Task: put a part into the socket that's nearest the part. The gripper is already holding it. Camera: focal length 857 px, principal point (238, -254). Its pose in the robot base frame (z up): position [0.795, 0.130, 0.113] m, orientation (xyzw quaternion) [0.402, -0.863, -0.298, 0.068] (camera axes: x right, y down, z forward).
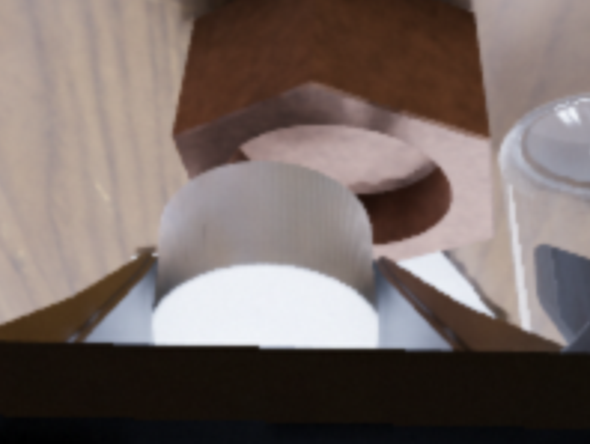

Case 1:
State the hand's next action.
Tilt the part's back end 6 degrees left and 10 degrees farther from the camera, pivoting on its leading end. Shift the part 12 mm right and 6 mm farther from the camera. Then push it straight in.

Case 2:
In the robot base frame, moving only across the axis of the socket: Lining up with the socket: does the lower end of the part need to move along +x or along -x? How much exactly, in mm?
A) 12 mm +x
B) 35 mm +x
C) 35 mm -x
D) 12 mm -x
D

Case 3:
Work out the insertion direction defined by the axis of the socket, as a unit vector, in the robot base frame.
[0.00, 0.00, -1.00]

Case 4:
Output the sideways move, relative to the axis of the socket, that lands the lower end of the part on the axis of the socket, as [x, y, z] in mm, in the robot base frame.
[-12.5, -5.6, 0.0]

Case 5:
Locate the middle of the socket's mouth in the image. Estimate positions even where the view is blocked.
(336, 190)

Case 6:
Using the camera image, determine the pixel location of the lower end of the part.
(264, 233)

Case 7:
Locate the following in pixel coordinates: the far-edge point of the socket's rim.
(330, 244)

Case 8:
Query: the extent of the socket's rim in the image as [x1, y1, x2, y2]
[225, 124, 452, 246]

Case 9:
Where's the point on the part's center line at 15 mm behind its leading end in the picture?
(265, 322)

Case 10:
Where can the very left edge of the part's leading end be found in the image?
(159, 230)

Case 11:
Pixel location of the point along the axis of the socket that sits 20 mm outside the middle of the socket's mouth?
(333, 306)

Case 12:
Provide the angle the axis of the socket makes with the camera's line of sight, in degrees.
62 degrees

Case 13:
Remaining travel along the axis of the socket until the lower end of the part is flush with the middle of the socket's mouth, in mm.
12 mm

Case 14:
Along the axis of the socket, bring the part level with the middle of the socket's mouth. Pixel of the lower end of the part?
(271, 166)
